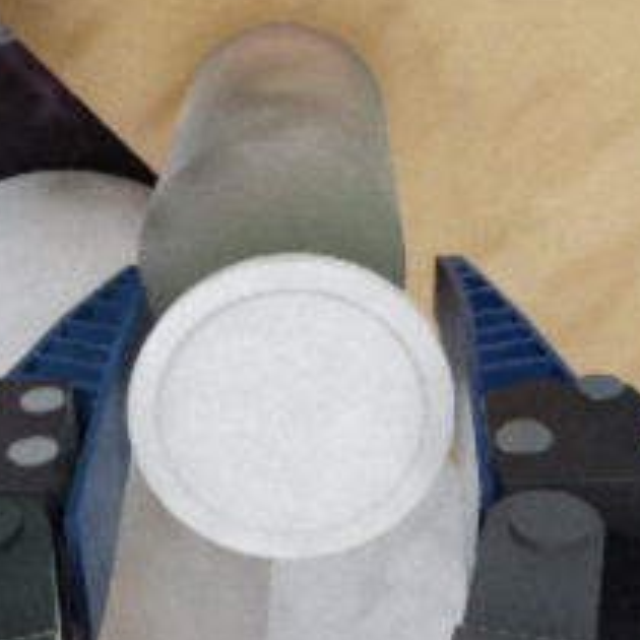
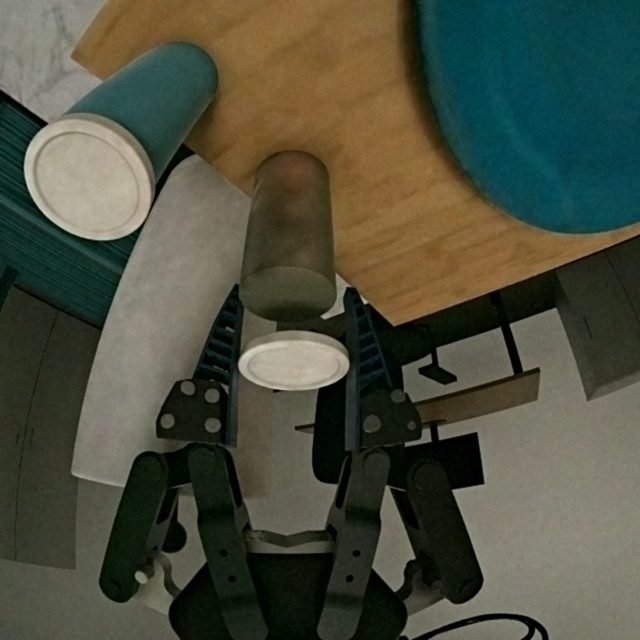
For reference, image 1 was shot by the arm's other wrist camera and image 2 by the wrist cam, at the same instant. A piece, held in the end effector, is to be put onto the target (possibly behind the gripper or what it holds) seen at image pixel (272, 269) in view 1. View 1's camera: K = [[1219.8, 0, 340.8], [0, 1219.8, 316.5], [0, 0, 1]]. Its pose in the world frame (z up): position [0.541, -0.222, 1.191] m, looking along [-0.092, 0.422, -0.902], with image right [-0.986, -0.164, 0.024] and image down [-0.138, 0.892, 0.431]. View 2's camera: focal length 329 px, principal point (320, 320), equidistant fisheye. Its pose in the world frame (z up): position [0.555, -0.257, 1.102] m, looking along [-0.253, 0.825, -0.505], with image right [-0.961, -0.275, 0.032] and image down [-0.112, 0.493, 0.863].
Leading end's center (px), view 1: (293, 402)
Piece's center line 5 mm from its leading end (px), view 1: (292, 419)
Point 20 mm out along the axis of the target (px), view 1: (268, 330)
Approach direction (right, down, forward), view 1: [-0.02, -0.43, 0.90]
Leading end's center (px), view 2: (294, 358)
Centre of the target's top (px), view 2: (287, 298)
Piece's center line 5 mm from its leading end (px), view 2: (293, 370)
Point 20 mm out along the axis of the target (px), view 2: (286, 344)
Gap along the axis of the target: 20.8 mm
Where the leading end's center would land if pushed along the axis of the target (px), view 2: (294, 312)
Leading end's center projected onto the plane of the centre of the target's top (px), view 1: (295, 332)

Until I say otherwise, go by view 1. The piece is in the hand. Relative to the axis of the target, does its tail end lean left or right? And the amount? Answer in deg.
Left, 1°

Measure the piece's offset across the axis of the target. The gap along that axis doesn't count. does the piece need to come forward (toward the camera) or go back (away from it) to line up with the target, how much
forward, 10.0 mm

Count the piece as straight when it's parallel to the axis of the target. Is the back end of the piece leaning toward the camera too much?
Yes

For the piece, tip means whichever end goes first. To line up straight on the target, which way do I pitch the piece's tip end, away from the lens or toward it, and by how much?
Toward the lens, 4°

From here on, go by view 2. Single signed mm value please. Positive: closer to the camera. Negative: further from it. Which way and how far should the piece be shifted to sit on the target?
10.3

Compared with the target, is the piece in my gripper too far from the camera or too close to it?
It's too far from the camera.

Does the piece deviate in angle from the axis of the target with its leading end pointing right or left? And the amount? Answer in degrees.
0°
